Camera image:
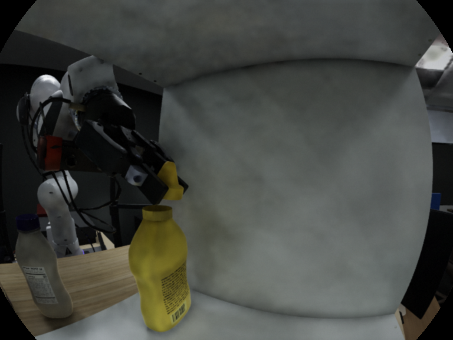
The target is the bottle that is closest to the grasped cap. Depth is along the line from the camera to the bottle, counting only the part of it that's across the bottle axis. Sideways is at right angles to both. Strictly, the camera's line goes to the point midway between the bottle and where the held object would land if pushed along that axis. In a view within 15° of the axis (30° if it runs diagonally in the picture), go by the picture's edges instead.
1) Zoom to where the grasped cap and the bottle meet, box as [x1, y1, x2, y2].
[110, 140, 210, 240]
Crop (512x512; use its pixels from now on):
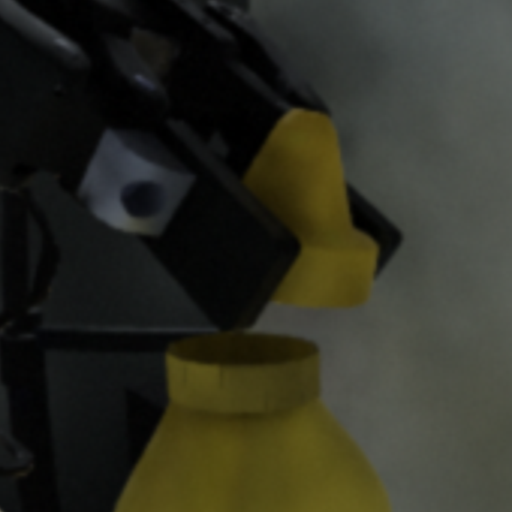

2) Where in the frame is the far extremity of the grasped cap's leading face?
(278, 262)

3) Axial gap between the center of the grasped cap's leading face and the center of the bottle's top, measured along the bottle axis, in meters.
0.0140 m

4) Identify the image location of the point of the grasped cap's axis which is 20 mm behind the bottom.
(296, 185)

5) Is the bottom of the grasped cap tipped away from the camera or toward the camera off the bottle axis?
Away

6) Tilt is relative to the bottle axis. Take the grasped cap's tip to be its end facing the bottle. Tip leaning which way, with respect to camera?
Away from the camera.

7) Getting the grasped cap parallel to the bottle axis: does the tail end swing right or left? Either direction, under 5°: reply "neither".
Left

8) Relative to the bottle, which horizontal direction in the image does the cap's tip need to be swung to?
Right

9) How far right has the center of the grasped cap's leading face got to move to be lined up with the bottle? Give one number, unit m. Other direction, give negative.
-0.0079

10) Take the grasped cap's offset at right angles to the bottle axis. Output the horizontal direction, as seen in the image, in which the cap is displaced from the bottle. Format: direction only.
right

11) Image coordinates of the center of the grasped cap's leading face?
(279, 281)

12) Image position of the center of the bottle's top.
(242, 347)

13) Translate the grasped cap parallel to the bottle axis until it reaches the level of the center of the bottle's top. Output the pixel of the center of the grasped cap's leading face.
(280, 347)

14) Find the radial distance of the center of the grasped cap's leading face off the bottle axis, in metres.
0.0079 m
